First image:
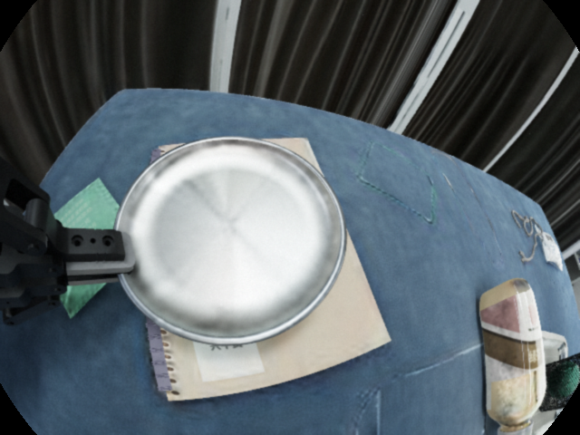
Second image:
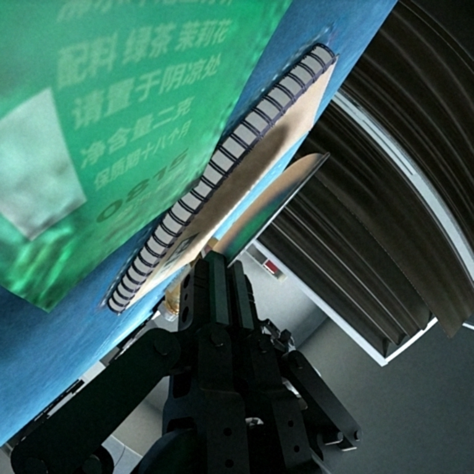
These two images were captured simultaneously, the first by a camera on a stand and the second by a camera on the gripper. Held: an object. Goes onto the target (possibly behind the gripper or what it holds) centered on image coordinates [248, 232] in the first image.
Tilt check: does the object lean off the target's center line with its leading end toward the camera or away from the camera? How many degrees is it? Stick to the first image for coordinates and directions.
toward, 1°
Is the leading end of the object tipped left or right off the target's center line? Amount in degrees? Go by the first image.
right, 3°
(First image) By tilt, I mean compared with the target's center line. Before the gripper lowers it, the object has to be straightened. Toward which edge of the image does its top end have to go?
Right
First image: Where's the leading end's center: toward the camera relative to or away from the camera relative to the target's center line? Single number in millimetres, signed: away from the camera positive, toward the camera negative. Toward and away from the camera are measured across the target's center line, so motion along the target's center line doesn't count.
-7
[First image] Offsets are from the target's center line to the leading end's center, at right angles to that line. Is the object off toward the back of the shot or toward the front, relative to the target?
Toward the front
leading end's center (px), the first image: (229, 225)
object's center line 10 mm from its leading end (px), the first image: (228, 215)
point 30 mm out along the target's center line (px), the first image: (252, 207)
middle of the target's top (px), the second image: (234, 195)
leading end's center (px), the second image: (247, 219)
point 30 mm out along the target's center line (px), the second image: (263, 222)
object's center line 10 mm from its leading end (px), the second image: (257, 228)
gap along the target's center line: 19 mm
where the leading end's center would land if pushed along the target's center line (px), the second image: (226, 200)
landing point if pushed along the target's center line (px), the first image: (229, 240)
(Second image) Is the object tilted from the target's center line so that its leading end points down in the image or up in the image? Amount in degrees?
down, 1°
